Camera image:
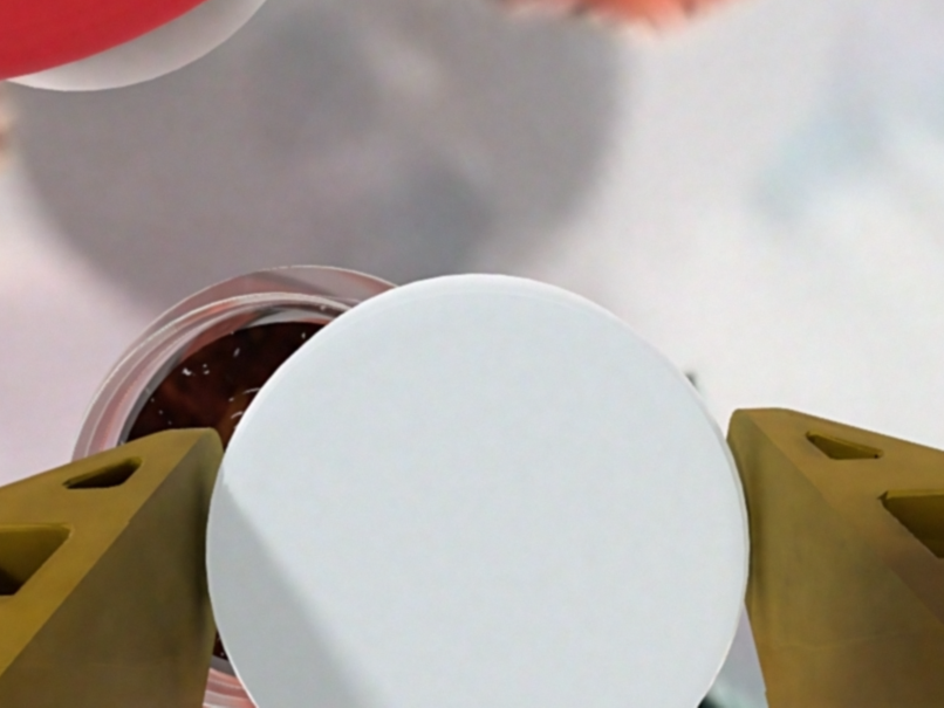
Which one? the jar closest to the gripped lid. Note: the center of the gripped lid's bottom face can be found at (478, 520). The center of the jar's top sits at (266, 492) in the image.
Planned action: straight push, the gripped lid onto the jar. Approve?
Not yet. Swing the gripped lid's back end 13.6 deg up in the image, pivoting on its leading end. Shift the gripped lid 26.4 mm left and 2.5 mm up in the image. Then guide it straight on.
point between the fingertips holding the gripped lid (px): (477, 455)
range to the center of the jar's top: 11.5 cm
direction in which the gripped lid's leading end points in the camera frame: [-0.02, -0.03, 1.00]
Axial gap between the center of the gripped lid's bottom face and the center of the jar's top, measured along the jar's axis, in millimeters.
Hard to tell from nearly end-on: about 8 to 20 mm. A side view would settle it.
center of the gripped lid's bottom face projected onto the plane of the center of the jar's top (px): (476, 513)
